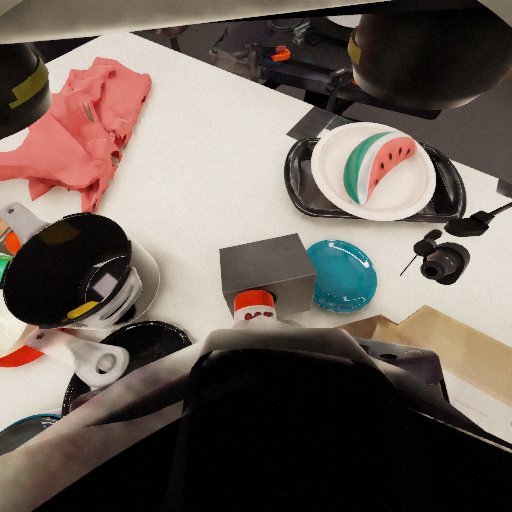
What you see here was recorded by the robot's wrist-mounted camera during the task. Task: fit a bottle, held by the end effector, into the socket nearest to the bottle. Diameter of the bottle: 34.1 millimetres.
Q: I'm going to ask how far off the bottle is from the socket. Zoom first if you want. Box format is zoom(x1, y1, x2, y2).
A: zoom(210, 240, 310, 340)
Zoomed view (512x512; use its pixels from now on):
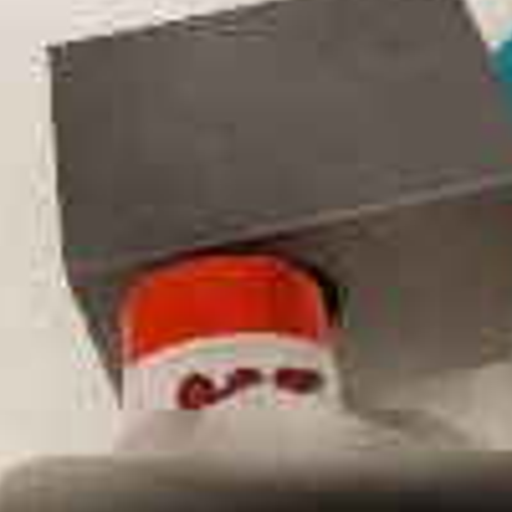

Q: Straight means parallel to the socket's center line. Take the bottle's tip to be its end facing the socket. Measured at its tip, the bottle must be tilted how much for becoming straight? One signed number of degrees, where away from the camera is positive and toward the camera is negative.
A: +9°

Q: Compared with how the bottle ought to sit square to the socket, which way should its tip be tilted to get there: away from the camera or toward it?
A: Away from the camera

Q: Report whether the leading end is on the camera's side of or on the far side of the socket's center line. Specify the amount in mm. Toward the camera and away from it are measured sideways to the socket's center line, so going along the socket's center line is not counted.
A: 19.2 mm to the camera's side
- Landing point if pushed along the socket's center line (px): (215, 264)
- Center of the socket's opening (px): (251, 316)

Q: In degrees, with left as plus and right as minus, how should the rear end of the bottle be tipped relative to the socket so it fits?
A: -5°

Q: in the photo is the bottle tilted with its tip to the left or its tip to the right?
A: right

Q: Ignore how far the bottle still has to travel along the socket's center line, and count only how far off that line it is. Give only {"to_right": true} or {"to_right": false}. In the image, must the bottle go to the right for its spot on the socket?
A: {"to_right": true}

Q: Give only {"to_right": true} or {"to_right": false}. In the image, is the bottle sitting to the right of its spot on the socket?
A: {"to_right": false}
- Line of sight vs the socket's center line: 59 degrees
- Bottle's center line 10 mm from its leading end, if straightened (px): (231, 343)
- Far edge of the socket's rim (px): (259, 361)
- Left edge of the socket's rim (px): (159, 335)
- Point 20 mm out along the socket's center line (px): (271, 414)
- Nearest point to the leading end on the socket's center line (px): (256, 343)
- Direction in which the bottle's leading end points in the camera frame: [-0.10, -0.82, 0.57]
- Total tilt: 10 degrees
